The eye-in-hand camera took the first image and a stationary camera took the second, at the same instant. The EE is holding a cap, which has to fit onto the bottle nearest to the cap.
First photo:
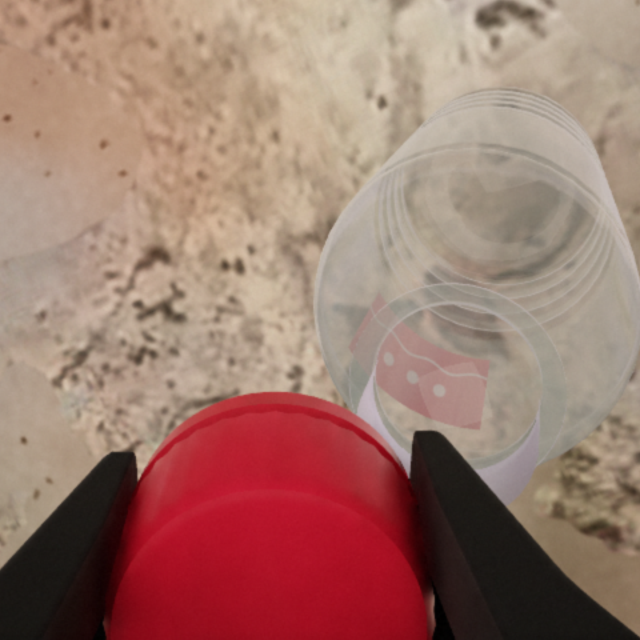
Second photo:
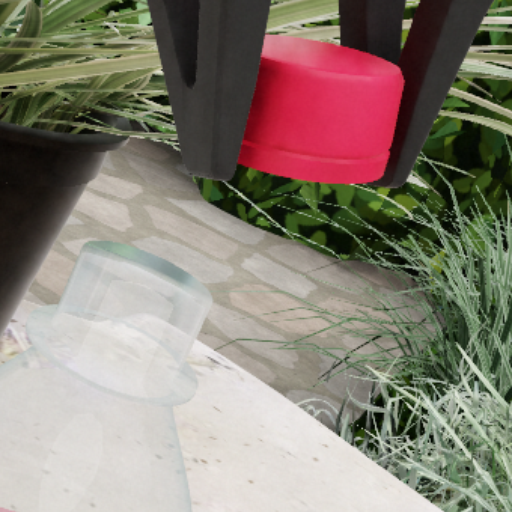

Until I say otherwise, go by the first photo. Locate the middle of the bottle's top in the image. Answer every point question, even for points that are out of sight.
(445, 436)

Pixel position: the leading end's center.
(274, 525)

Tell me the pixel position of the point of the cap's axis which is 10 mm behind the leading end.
(272, 582)

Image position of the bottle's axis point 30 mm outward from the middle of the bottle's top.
(417, 559)

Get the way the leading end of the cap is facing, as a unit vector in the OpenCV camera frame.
[-0.02, -0.17, 0.98]

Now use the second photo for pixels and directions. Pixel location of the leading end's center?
(293, 154)

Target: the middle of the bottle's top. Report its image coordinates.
(147, 273)

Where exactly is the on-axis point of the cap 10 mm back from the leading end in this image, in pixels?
(305, 98)

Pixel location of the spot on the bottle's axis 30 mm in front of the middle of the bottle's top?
(216, 118)

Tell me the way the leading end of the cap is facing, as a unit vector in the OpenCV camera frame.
[-0.16, 0.92, 0.35]

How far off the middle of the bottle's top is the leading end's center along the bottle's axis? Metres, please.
0.029 m

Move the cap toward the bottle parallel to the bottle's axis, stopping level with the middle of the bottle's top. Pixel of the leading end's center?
(227, 297)

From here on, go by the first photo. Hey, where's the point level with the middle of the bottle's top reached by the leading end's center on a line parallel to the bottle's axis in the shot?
(329, 416)

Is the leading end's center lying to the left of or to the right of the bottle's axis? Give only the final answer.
Left

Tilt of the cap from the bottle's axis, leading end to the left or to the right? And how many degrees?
14 deg left

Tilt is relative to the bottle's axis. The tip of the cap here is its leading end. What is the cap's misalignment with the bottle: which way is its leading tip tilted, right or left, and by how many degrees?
Left, 14 degrees

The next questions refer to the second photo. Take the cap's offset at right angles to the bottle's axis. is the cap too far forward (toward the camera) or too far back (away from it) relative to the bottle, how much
too far back, 7 mm
